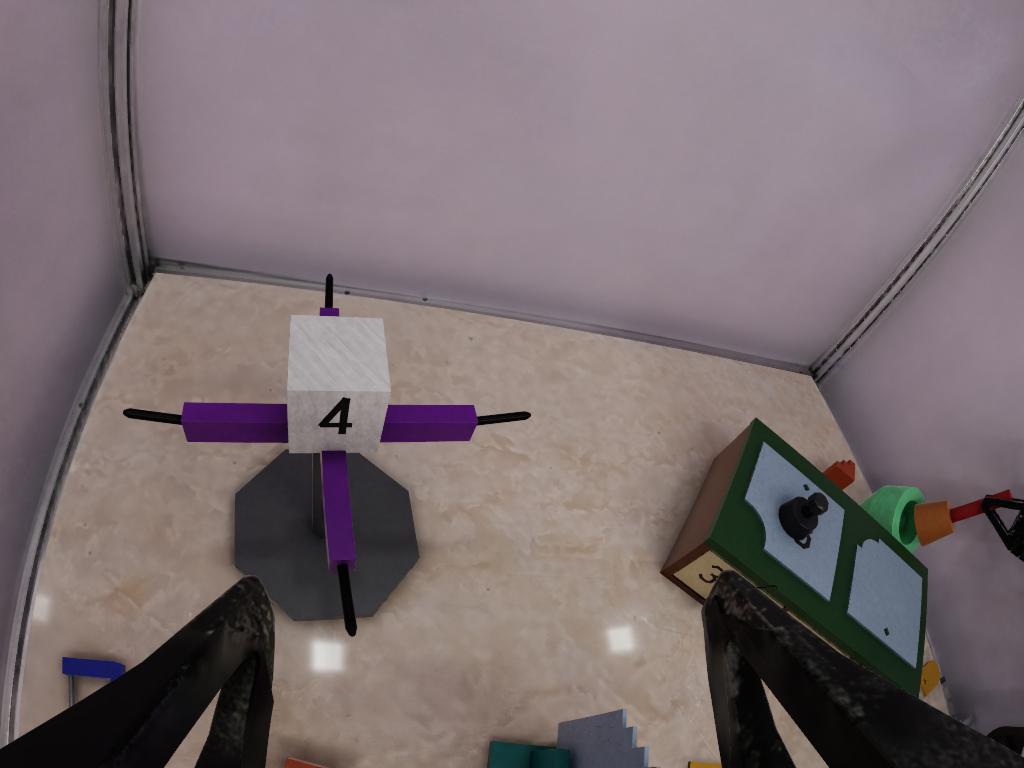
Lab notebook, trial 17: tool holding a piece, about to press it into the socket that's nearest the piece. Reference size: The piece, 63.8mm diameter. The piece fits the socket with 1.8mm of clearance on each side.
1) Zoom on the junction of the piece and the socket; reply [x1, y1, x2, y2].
[820, 450, 1020, 650]
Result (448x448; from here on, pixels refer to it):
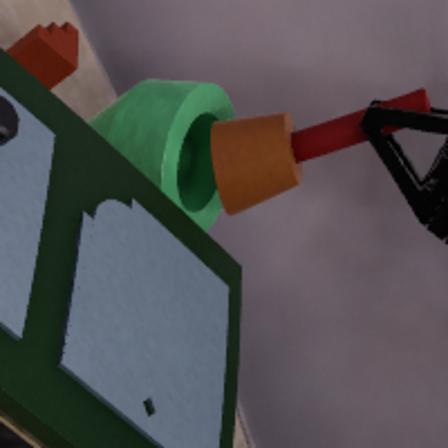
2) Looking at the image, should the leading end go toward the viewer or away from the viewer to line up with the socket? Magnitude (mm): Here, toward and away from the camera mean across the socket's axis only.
Unclear from this view: probably between 3.0 mm away and 17.0 mm away. A closer look or another angle would help.
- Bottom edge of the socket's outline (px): (193, 212)
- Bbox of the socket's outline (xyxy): [177, 112, 224, 212]
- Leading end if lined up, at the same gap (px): (228, 165)
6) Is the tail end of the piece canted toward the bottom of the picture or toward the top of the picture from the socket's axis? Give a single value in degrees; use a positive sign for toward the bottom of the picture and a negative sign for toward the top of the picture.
-20
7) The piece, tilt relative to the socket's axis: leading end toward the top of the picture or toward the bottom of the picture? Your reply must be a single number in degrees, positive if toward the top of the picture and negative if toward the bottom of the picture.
-20
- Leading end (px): (223, 169)
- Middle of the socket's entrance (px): (201, 162)
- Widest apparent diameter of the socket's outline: 101 px
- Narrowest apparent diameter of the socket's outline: 45 px
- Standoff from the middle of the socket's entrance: 22.6 mm
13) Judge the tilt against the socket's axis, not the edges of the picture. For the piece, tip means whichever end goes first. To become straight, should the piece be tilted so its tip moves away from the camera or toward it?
It should be tilted so its tip moves away from the camera.
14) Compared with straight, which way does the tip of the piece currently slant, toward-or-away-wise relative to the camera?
Toward the camera
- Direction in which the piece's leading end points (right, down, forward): [-0.54, 0.36, 0.76]
